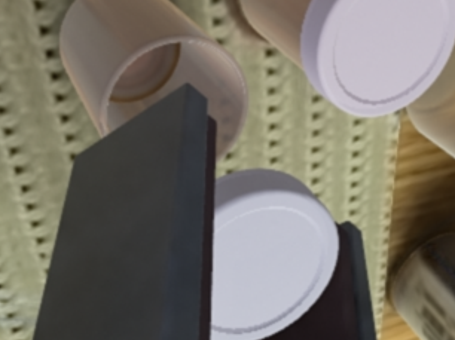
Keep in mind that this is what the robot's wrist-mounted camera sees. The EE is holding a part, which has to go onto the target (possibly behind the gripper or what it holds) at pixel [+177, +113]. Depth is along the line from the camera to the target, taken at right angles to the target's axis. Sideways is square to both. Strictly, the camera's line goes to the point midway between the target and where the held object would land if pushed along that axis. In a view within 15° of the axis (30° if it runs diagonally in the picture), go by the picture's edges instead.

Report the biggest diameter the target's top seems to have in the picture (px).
157
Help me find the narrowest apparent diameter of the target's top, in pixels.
139
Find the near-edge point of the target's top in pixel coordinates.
[133, 51]
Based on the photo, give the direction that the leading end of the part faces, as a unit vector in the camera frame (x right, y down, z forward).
[-0.41, -0.54, 0.74]
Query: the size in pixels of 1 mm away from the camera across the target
6.5
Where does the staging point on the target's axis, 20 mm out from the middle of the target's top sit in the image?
[233, 182]
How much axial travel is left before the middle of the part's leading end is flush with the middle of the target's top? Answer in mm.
17 mm
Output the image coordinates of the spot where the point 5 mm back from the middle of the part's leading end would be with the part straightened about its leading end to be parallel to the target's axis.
[255, 270]
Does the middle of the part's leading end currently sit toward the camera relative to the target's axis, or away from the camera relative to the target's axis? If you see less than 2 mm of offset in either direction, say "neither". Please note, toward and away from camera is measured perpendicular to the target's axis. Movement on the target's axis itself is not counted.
away
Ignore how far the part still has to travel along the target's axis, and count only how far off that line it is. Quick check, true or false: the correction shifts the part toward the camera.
True
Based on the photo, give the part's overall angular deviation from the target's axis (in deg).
1
